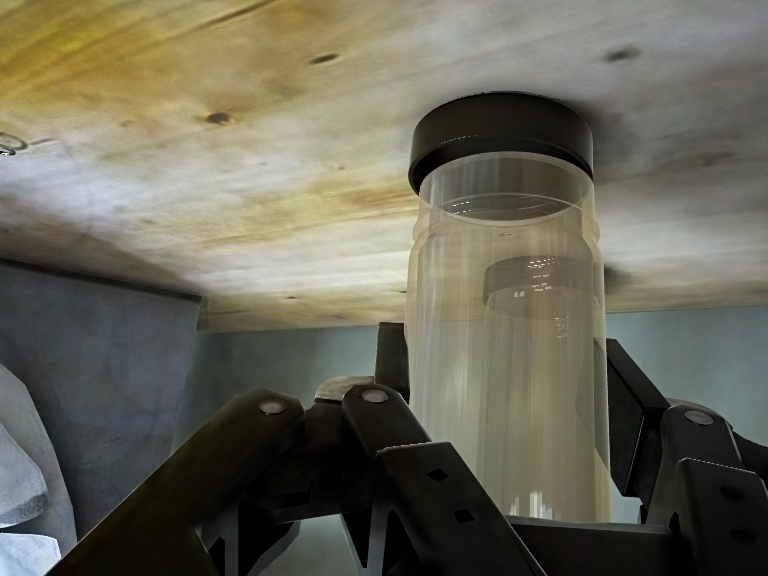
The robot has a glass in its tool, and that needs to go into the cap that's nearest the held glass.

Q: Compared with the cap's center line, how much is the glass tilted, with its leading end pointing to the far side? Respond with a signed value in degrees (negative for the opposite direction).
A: 0
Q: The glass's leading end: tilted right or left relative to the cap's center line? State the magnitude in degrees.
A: left, 2 degrees
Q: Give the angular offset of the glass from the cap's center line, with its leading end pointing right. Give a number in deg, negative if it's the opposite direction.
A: -2
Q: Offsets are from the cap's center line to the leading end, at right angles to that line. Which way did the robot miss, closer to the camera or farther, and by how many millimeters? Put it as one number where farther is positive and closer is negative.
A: -5.3 mm
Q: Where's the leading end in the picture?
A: [504, 195]
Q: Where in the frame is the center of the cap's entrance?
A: [497, 183]
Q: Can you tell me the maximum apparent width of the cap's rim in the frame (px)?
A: 175 px
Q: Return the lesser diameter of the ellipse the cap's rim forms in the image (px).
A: 82 px
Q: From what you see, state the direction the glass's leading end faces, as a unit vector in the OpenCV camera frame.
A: [0.07, -0.95, 0.31]
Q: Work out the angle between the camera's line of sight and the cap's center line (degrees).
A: 62 degrees
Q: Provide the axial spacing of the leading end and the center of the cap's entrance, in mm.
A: 6.1 mm
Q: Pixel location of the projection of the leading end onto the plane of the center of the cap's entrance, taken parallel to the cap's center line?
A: [505, 174]
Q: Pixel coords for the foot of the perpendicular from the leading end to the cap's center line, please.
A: [496, 203]
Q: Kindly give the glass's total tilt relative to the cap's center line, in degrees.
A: 2 degrees
